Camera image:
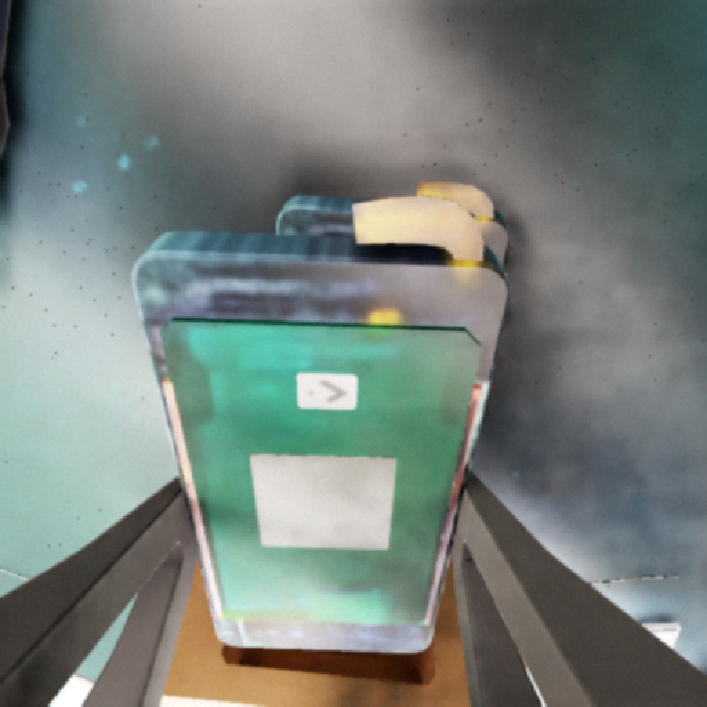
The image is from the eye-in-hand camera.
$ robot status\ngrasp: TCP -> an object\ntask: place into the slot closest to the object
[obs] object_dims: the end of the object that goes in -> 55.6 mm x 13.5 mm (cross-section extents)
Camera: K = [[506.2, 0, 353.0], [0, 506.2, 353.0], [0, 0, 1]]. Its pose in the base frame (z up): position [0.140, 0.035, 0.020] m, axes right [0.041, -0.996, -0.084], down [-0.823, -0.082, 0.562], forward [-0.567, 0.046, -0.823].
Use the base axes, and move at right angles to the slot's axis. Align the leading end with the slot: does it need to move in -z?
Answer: Yes
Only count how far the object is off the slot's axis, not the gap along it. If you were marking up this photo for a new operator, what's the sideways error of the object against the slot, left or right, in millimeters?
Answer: Left, 1 mm
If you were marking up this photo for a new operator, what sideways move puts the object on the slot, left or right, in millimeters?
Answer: Right, 1 mm
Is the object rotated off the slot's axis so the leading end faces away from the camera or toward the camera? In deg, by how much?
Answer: Toward, 0.3°
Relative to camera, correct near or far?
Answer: Far
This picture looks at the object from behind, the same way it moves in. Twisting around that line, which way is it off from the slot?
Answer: Counterclockwise.
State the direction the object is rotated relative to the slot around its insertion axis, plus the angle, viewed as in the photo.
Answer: counterclockwise, 3.3°
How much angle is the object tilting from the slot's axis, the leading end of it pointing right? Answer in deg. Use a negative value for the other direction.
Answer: 0.7
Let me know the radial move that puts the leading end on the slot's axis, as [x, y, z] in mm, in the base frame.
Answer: [0.0, -1.2, -3.1]
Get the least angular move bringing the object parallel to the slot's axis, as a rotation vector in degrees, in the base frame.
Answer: [0, 0, -1]
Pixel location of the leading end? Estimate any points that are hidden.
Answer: (325, 630)
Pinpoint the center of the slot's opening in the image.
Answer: (330, 640)
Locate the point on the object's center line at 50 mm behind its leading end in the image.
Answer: (324, 510)
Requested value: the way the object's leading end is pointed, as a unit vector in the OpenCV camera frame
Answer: [-0.03, 0.83, 0.56]
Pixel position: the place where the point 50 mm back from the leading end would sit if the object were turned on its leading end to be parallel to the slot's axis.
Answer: (327, 511)
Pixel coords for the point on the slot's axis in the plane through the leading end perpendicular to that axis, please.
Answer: (330, 619)
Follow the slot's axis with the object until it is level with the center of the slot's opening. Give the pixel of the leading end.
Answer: (324, 650)
